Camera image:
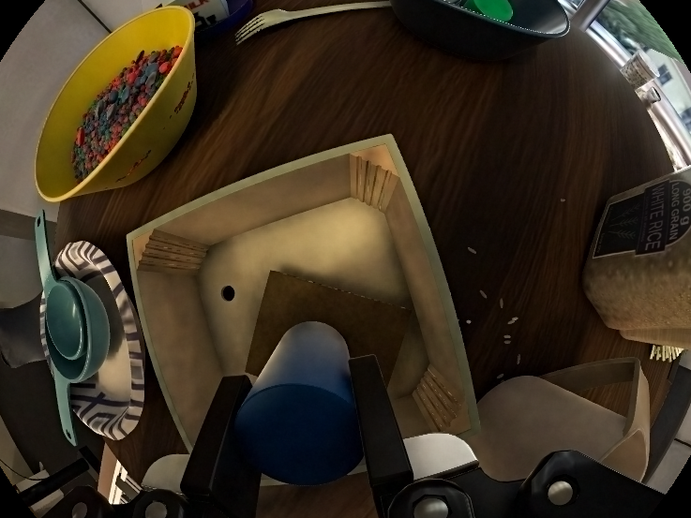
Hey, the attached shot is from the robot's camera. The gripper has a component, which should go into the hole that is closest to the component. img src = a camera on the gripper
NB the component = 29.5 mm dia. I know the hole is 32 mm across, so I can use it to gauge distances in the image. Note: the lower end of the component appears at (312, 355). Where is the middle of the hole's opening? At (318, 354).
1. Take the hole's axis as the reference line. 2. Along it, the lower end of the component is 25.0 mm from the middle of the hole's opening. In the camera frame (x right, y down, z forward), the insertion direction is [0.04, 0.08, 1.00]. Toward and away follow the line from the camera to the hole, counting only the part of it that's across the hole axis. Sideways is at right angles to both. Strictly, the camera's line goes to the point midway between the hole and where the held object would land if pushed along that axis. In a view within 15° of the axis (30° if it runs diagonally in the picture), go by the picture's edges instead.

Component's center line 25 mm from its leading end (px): (309, 379)
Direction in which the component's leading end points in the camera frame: [-0.05, -0.01, 1.00]
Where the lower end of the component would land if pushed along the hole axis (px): (320, 343)
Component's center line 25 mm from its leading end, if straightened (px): (301, 373)

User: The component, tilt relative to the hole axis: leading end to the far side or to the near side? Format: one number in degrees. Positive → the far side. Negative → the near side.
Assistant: -1.7

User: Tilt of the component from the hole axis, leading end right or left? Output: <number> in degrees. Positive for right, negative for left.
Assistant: -7.0

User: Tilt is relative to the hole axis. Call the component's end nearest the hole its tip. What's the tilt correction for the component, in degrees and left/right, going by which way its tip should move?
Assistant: 7.0° right

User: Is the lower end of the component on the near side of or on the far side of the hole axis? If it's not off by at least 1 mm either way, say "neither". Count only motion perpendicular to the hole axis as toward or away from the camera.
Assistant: Near side
